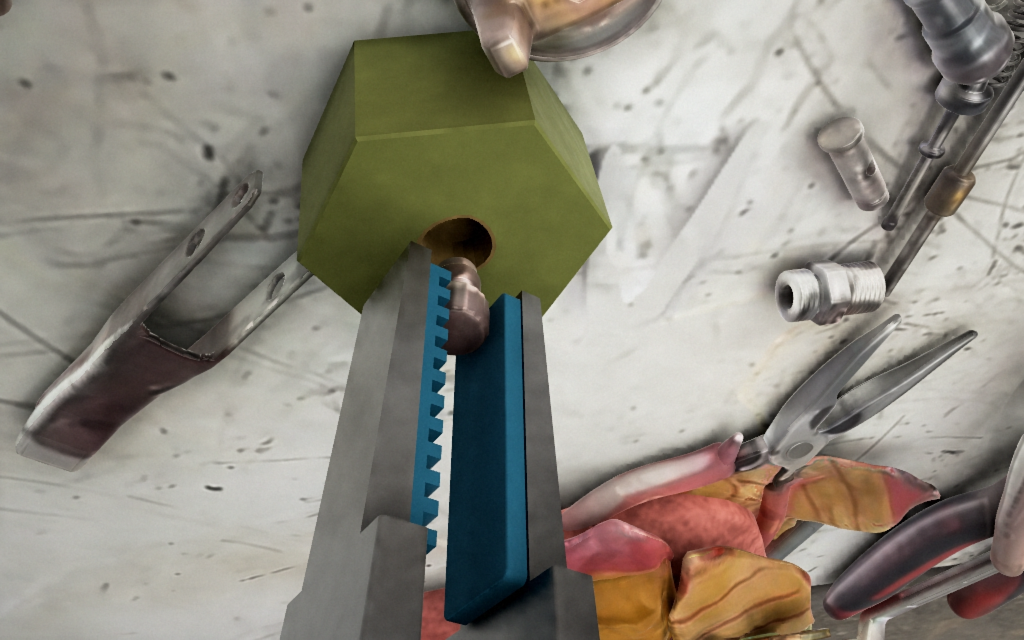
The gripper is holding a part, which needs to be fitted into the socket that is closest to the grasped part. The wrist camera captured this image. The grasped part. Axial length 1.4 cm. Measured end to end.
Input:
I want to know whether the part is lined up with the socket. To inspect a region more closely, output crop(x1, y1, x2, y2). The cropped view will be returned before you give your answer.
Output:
crop(350, 120, 570, 340)
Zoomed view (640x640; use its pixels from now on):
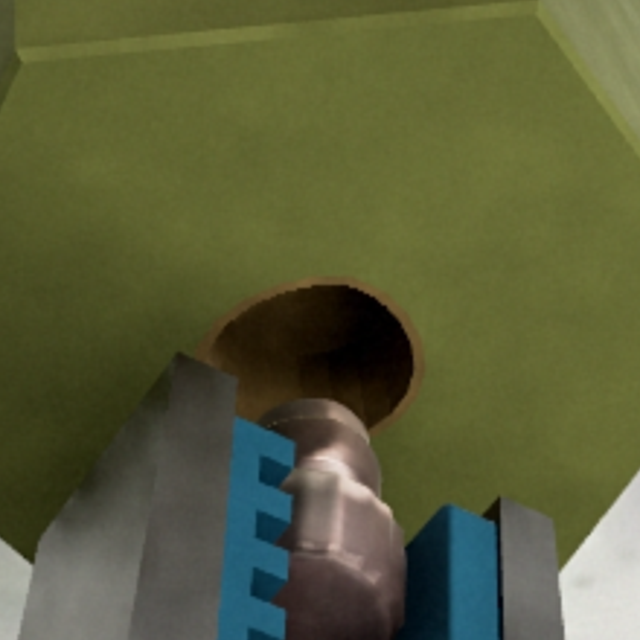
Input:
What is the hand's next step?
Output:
Tilt the part's tail end 6.9° right, pivoting on its leading end. Shift the part 0.7 mm right and 1.9 mm farther from the camera. Then slide it straight in.
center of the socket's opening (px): [311, 366]
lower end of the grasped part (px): [309, 441]
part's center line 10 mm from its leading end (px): [303, 569]
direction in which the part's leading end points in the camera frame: [-0.01, -0.74, 0.67]
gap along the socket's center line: 8.3 mm
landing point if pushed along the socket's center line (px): [297, 345]
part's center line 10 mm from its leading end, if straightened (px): [325, 567]
